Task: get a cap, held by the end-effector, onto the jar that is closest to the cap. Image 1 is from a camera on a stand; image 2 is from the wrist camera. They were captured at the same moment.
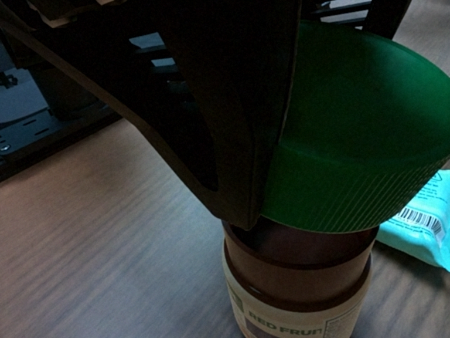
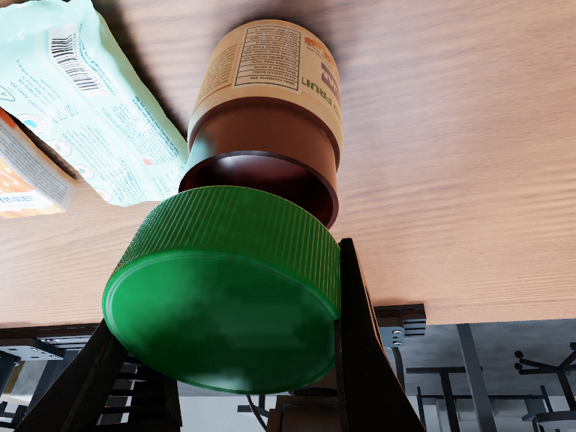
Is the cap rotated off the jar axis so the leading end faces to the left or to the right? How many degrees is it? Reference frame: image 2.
5° right

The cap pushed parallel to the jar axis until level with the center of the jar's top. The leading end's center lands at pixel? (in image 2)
(249, 208)

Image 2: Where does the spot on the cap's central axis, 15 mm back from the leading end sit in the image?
(230, 309)

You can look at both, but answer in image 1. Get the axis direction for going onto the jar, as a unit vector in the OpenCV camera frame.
[0.13, 0.77, 0.62]

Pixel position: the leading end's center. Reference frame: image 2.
(240, 271)

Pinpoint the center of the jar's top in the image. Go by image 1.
(294, 200)

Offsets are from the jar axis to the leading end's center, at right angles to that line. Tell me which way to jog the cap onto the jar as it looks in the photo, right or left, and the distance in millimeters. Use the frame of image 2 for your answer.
Right, 4 millimeters

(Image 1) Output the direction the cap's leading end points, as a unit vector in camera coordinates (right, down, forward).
[-0.06, 0.65, 0.76]

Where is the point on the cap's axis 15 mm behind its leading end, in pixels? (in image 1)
(319, 101)

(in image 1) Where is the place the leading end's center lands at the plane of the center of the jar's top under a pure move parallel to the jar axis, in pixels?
(301, 195)

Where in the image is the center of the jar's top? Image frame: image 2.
(259, 209)

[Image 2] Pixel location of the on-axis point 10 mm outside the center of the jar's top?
(256, 231)

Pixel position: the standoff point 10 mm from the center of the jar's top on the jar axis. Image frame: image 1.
(295, 180)

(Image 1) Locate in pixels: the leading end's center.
(305, 139)

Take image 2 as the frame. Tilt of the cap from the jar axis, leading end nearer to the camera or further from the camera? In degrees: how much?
14° further
